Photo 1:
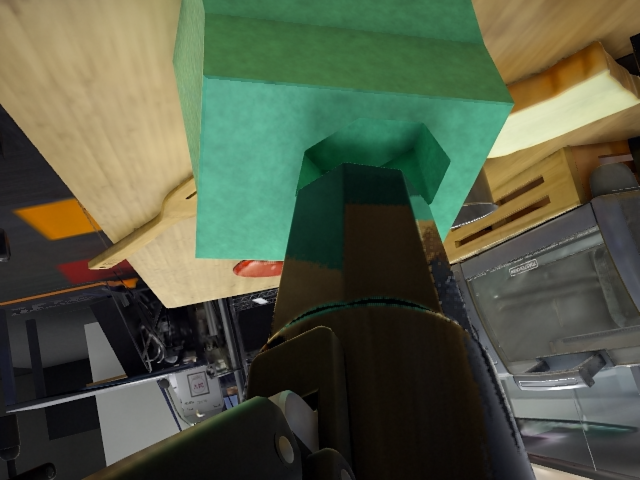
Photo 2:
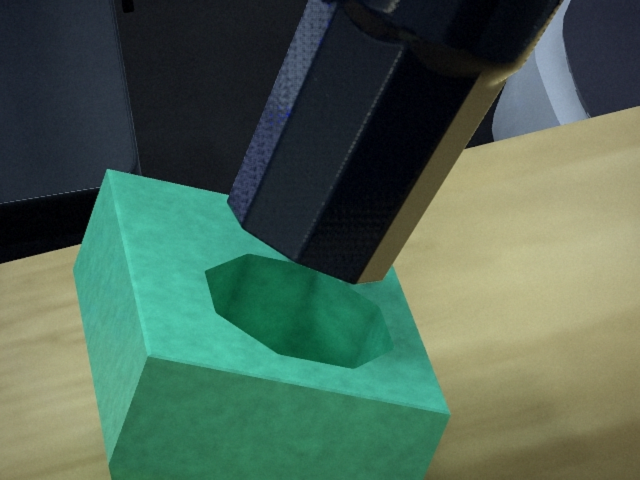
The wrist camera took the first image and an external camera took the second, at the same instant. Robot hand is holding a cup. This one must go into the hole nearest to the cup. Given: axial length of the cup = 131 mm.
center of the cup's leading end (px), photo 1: (359, 220)
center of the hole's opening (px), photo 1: (372, 178)
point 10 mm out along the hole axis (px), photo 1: (376, 196)
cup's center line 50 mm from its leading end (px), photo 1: (365, 314)
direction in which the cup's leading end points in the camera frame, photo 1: [0.01, -0.63, 0.78]
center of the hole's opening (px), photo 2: (299, 309)
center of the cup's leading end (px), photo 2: (303, 242)
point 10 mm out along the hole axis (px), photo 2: (309, 283)
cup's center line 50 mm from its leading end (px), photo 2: (375, 102)
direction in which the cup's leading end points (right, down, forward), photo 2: [-0.44, 0.86, 0.25]
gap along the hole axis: 19.6 mm
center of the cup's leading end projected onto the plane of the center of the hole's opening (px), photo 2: (283, 294)
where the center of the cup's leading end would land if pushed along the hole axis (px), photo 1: (352, 184)
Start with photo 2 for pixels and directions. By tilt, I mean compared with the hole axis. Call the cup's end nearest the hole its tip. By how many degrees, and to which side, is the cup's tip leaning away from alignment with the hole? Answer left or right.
6 degrees, left
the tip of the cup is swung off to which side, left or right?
left
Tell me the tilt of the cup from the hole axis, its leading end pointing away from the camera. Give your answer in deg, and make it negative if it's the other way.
-11
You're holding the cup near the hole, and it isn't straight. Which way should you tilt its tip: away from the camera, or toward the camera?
away
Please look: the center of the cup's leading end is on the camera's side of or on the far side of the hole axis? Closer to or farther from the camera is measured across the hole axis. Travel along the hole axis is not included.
far side
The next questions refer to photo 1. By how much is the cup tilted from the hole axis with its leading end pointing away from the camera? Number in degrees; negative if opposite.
12
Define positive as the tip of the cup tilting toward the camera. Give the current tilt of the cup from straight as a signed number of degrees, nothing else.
-12
